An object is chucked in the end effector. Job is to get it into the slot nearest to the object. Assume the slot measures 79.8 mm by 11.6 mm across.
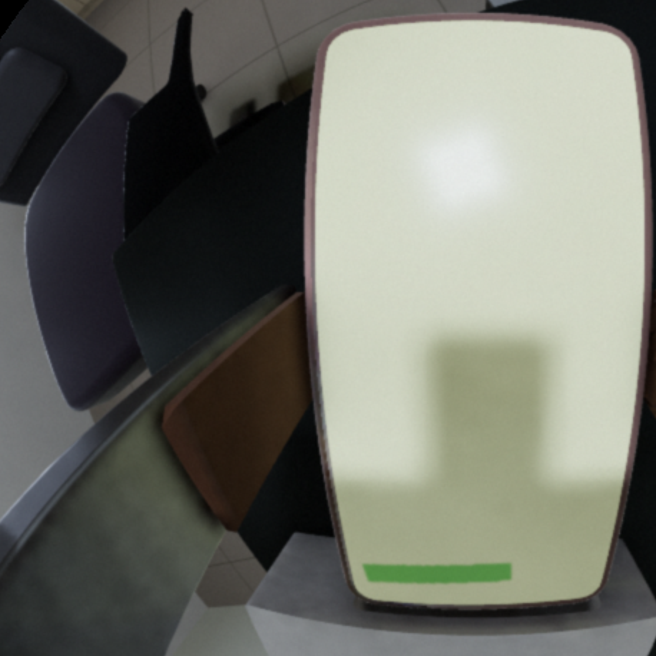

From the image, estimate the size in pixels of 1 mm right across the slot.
3.2
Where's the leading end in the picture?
(476, 602)
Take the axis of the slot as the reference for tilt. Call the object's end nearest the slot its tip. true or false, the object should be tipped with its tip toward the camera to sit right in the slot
true
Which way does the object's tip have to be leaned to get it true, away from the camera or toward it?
Toward
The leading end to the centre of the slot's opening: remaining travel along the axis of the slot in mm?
5 mm
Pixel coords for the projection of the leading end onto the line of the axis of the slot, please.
(477, 593)
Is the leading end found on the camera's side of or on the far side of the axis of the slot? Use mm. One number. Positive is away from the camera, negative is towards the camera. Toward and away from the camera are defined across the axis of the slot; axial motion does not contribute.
-4
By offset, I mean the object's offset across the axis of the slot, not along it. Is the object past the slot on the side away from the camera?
No
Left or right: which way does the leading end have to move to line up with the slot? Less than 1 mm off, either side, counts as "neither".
neither
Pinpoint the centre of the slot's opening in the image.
(477, 604)
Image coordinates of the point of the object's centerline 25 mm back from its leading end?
(476, 542)
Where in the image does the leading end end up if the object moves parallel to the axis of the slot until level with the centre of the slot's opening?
(475, 613)
